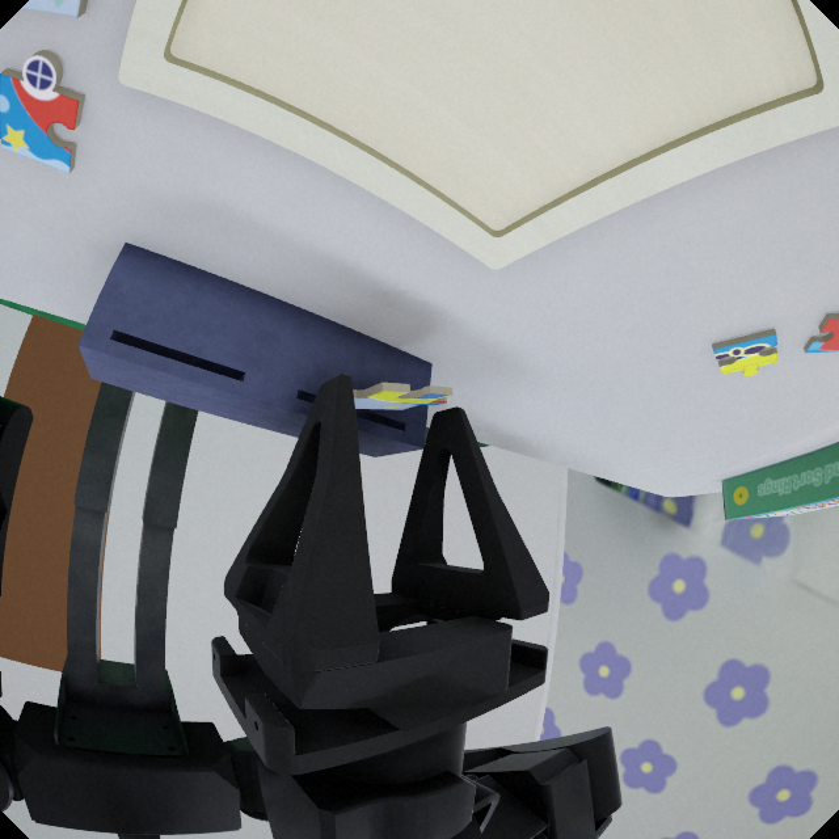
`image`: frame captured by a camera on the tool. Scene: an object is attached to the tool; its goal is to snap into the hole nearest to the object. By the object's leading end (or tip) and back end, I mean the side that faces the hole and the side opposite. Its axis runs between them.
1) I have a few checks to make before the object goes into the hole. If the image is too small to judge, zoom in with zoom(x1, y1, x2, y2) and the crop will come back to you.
zoom(240, 300, 460, 520)
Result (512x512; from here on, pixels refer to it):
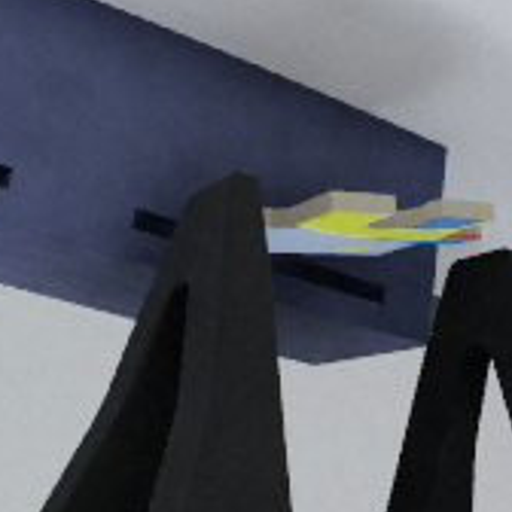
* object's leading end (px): [306, 245]
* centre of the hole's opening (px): [267, 259]
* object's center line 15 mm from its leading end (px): [361, 226]
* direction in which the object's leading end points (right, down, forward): [-0.64, 0.16, 0.75]
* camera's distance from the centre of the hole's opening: 15.1 cm
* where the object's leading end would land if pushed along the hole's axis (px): [285, 253]

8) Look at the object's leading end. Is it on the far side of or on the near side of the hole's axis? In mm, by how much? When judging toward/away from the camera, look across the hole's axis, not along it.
4 mm to the far side

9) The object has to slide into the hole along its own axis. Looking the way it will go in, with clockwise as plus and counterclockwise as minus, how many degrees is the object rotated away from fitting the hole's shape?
-15°

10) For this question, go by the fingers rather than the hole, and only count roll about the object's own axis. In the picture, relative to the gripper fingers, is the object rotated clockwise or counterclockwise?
It's rotated counterclockwise.

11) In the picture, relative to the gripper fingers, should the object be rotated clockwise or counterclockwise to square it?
It should be rotated clockwise.
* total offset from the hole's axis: 4 mm
